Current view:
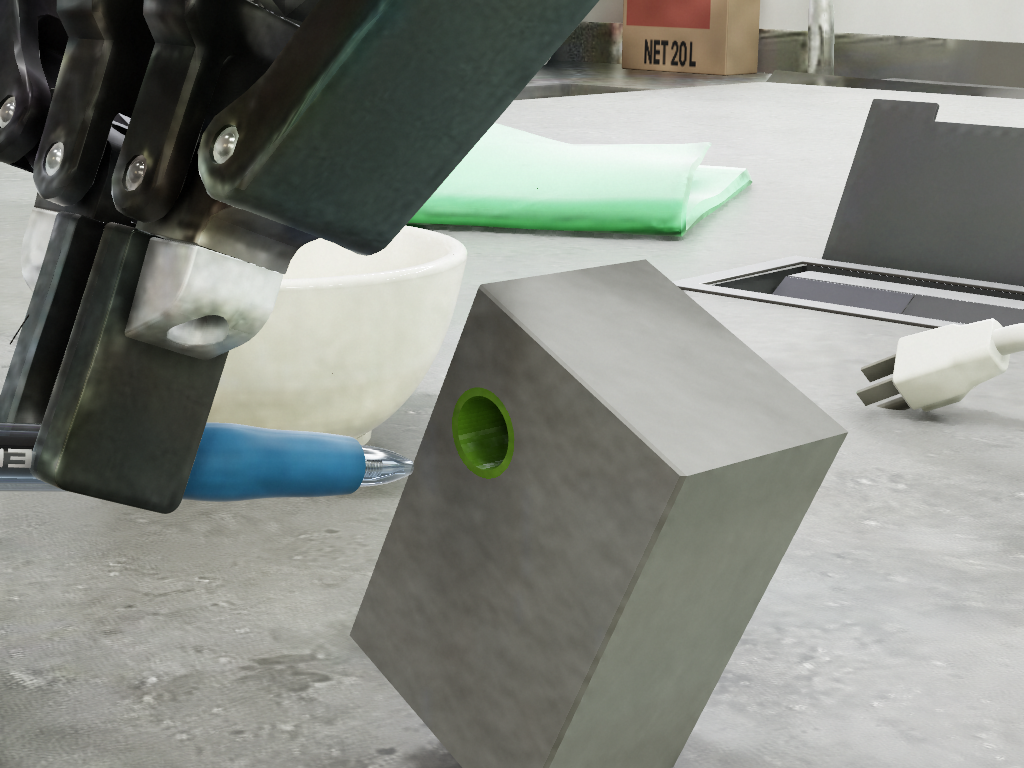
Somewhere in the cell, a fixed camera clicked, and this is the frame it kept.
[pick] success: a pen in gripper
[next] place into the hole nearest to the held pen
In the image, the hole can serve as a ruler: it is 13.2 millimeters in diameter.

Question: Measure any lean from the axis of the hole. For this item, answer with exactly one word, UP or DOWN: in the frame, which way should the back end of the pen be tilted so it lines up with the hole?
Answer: DOWN

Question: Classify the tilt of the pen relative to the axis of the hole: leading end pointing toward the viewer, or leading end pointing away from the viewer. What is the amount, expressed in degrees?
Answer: 4 degrees away

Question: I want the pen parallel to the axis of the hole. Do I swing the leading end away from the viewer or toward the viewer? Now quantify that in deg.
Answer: 4 degrees toward

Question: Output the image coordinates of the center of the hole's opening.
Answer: [482, 433]

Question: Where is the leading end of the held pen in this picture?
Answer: [408, 466]

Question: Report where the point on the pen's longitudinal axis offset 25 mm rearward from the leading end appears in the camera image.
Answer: [289, 463]

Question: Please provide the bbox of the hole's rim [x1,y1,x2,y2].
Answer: [457, 395, 508, 470]

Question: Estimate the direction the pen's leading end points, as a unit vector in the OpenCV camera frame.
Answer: [0.72, 0.05, 0.70]

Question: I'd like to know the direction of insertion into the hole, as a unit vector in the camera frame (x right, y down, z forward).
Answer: [0.73, -0.15, 0.67]

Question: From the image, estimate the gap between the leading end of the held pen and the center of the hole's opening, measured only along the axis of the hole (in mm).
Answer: 17.7

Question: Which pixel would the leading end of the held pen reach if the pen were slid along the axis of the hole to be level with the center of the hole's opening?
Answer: [485, 448]

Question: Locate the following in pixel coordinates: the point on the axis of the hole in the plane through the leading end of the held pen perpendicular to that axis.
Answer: [405, 450]
